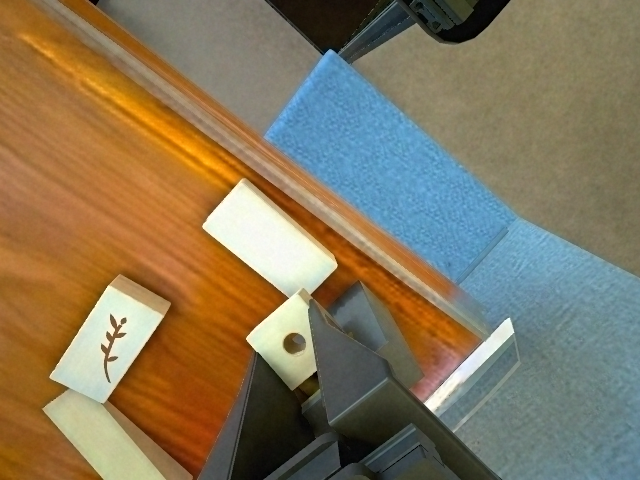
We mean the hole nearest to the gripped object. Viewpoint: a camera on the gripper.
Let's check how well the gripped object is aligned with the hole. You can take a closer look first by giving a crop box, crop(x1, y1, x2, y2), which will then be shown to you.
crop(230, 280, 400, 450)
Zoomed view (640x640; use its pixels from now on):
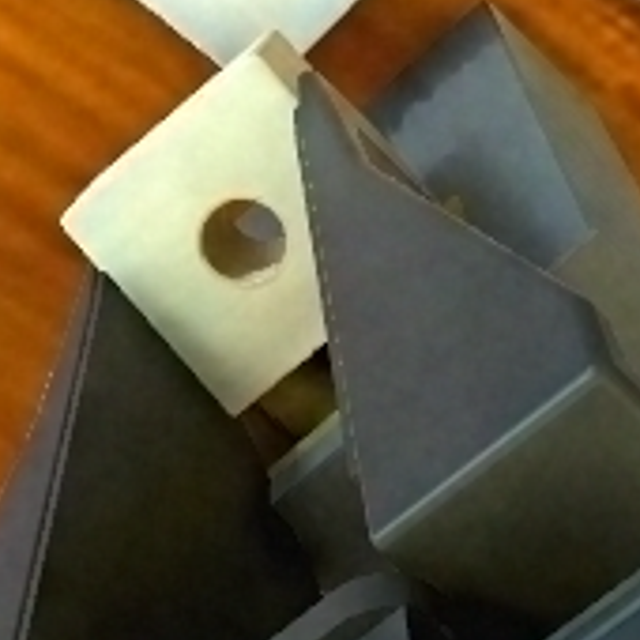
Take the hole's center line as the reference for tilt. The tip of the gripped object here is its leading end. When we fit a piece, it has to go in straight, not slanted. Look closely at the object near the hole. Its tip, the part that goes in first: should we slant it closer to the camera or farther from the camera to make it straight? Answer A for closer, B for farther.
B
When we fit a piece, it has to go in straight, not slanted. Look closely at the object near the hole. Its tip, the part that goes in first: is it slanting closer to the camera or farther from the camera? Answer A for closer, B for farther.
A
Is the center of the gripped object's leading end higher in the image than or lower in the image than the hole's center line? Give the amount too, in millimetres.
3 mm higher
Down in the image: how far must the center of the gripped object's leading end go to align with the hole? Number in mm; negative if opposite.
3
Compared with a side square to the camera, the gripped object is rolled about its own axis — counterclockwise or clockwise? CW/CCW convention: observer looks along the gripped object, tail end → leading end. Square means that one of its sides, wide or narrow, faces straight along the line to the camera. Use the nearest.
Clockwise
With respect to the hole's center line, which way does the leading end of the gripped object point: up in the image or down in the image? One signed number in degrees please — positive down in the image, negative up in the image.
8
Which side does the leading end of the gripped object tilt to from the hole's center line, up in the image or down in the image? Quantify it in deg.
8 degrees down
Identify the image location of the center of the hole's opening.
[344, 350]
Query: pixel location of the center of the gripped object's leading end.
[338, 315]
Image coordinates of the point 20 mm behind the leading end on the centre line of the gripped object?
[225, 185]
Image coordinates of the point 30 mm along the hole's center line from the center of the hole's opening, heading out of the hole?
[160, 192]
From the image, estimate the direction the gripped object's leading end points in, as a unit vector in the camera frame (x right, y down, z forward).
[0.66, 0.75, -0.01]
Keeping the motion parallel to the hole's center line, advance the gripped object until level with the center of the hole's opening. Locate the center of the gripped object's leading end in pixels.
[358, 333]
